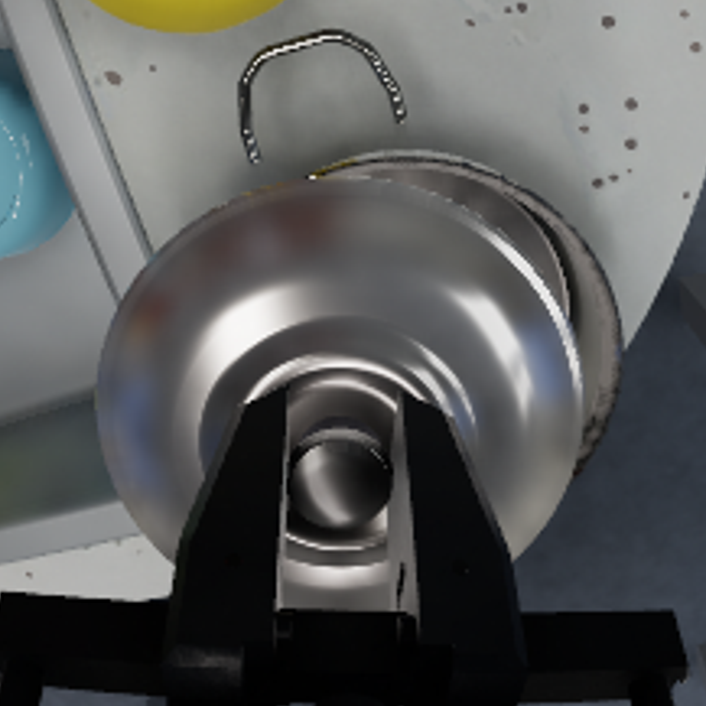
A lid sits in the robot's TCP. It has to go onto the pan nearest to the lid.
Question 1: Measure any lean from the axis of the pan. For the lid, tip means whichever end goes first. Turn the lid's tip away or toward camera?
toward

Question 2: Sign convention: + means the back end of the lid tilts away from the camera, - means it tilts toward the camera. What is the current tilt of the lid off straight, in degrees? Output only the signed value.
-4

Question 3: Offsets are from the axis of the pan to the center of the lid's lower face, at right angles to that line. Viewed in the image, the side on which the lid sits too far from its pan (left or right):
Left

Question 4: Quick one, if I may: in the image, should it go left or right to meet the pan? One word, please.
right

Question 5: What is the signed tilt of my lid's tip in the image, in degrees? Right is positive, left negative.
-4°
